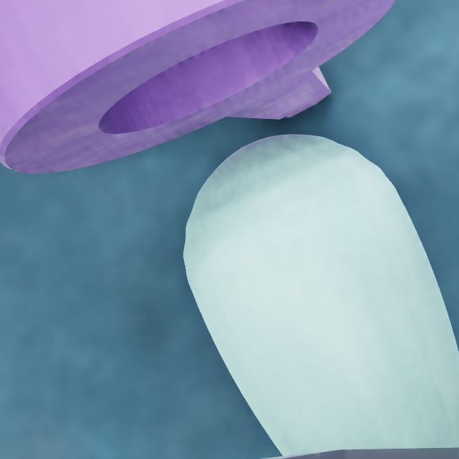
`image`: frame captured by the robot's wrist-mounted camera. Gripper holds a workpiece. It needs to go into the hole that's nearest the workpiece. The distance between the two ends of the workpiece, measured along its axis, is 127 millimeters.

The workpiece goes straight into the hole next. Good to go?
No. Tilt the workpiece's back end 6 deg toward the viewer, pivoting on its leading end. Move the workpiece 0.0011 m to the left and 0.0043 m toward the viewer. Then guide it straight in.

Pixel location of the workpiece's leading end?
(250,143)

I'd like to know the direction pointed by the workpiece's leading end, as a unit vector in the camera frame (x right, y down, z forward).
[-0.41, -0.91, -0.09]

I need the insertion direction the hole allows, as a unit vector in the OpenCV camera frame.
[-0.44, -0.90, 0.01]

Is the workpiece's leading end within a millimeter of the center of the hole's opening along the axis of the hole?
no

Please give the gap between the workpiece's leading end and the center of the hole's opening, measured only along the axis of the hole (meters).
0.0095

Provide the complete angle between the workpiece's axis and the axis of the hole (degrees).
6
